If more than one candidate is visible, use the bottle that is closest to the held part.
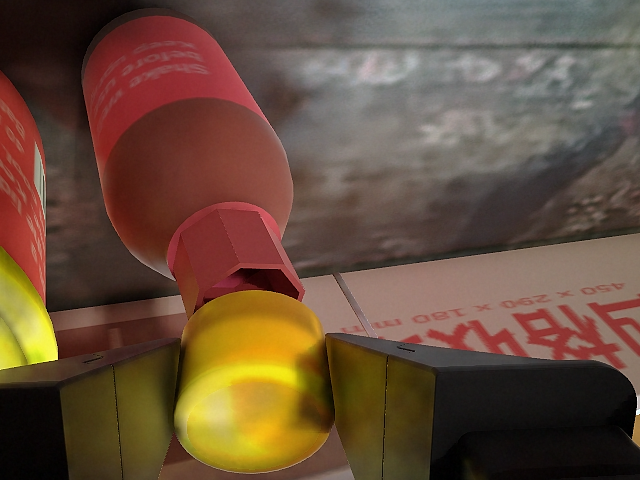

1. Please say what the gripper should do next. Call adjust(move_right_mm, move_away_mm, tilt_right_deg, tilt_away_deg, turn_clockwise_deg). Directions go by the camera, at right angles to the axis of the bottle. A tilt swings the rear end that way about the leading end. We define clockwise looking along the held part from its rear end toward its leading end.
adjust(1.6, -5.2, 14, 5, 0)
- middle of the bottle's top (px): (248, 308)
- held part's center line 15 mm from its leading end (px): (254, 386)
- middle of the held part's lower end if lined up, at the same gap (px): (254, 322)
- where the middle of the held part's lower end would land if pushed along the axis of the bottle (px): (248, 325)
